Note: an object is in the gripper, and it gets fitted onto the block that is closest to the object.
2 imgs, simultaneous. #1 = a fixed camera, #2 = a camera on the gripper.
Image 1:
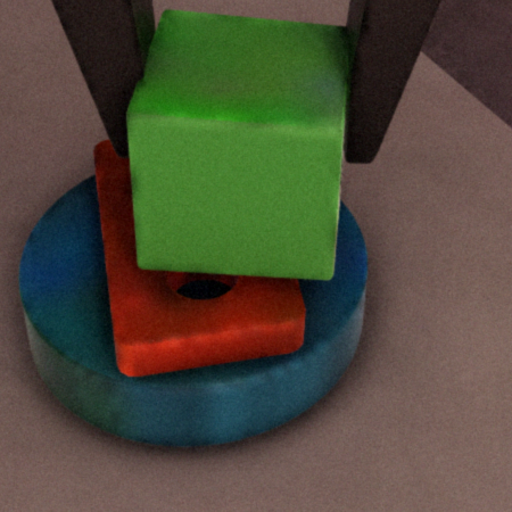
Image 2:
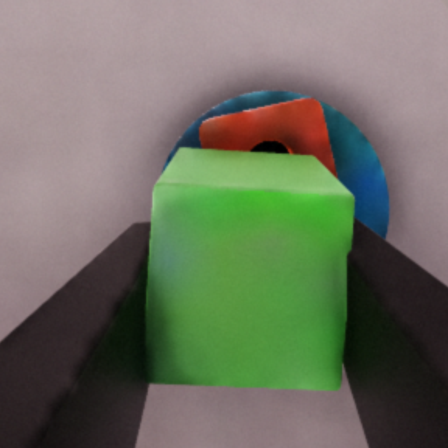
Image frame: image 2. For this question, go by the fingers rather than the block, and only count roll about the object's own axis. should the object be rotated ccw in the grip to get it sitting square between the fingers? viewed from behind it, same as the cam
yes
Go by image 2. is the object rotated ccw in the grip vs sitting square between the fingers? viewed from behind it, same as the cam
no
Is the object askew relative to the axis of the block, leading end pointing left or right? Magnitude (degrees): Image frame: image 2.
right, 1 degree
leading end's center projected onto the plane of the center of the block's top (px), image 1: (247, 222)
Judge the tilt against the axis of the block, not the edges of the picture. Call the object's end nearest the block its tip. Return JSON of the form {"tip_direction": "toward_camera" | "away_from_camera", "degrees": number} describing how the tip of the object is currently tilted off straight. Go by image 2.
{"tip_direction": "toward_camera", "degrees": 4}
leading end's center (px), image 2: (242, 218)
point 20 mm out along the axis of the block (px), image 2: (297, 249)
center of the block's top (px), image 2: (281, 214)
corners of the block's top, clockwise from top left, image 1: (90, 138), (258, 124), (310, 318), (114, 348)
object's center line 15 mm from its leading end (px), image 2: (245, 251)
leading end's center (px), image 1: (247, 217)
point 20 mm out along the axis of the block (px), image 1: (189, 120)
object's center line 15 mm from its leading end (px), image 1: (247, 136)
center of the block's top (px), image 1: (194, 223)
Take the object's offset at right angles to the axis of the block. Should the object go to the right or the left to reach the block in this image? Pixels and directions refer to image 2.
The right
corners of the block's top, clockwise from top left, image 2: (195, 121), (320, 94), (367, 308), (239, 339)
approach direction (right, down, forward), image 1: [-0.17, 0.74, 0.65]
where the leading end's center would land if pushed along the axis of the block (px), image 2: (242, 217)
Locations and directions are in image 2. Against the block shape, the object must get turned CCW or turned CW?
CCW
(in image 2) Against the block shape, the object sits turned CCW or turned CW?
CW
